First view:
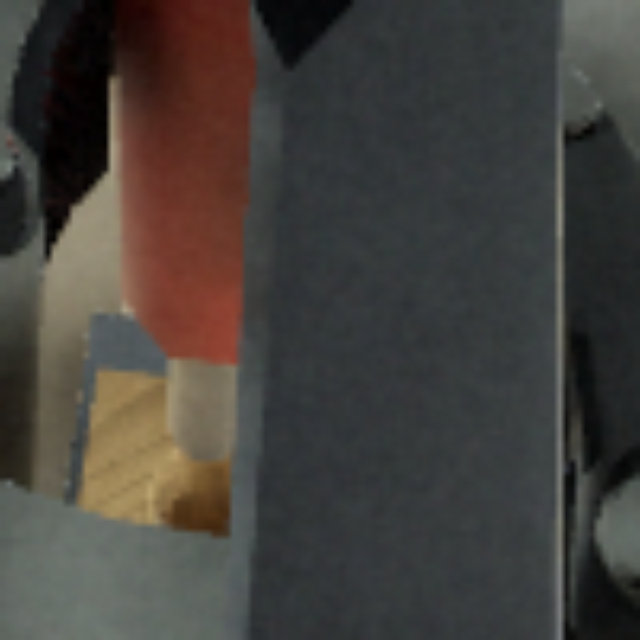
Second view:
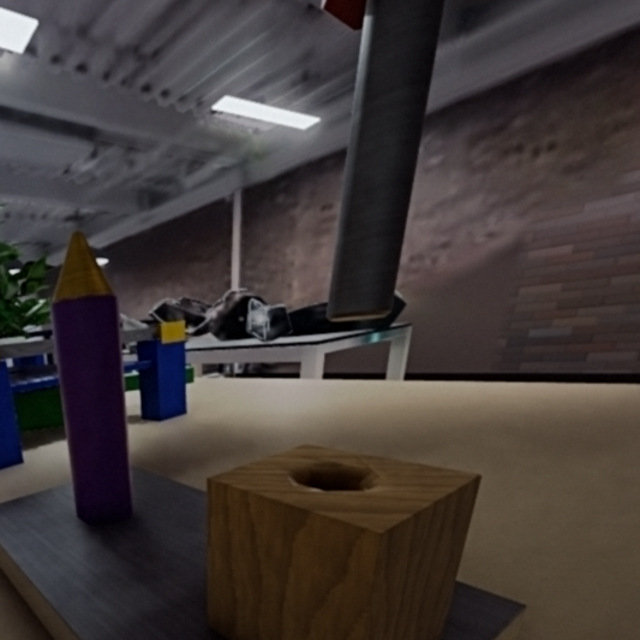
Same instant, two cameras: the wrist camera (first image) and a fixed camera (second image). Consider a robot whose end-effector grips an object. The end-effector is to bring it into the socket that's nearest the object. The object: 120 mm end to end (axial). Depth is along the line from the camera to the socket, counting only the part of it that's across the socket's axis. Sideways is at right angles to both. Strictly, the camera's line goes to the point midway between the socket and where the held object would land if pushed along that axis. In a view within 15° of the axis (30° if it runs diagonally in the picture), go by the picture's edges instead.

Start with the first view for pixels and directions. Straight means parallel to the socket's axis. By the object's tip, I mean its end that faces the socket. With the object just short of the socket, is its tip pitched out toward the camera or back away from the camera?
Back away from the camera

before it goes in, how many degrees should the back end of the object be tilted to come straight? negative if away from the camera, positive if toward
-5.2°

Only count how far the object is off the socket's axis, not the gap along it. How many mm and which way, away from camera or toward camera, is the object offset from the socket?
2.8 mm toward the camera.

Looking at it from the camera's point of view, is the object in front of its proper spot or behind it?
front

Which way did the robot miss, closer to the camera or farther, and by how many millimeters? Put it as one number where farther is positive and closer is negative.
-2.8 mm
